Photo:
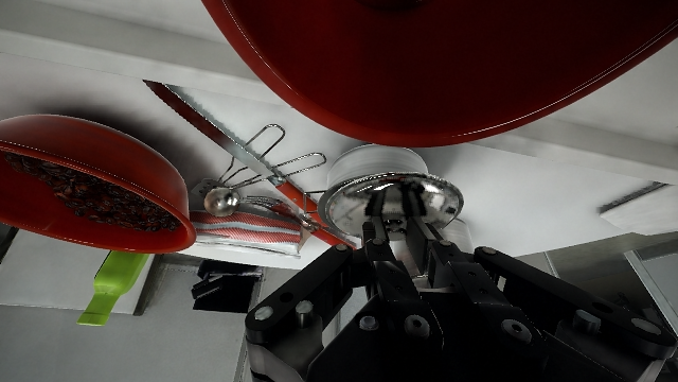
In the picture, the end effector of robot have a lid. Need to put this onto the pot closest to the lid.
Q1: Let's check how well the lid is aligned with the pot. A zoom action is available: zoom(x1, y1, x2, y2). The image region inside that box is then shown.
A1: zoom(220, 20, 570, 370)
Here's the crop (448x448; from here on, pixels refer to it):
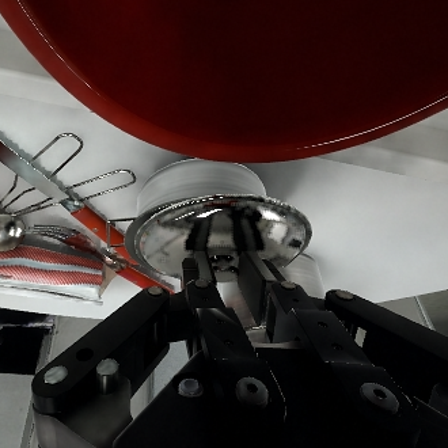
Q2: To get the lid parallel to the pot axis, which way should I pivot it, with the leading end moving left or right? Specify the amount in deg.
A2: 0°
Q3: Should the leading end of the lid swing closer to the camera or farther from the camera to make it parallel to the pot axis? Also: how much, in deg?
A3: Farther, 1°
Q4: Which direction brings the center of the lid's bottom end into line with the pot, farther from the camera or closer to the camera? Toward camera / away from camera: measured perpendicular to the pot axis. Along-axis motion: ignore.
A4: Farther
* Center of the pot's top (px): (202, 248)
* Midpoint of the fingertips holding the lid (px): (221, 266)
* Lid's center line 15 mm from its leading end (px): (221, 269)
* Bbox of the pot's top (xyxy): [124, 199, 286, 280]
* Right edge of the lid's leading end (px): (309, 238)
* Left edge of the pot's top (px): (126, 252)
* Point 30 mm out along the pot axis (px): (205, 293)
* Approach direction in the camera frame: [0.04, -0.82, 0.57]
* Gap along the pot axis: 9.2 mm
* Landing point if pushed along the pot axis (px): (217, 231)
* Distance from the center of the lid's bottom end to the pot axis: 21.6 mm
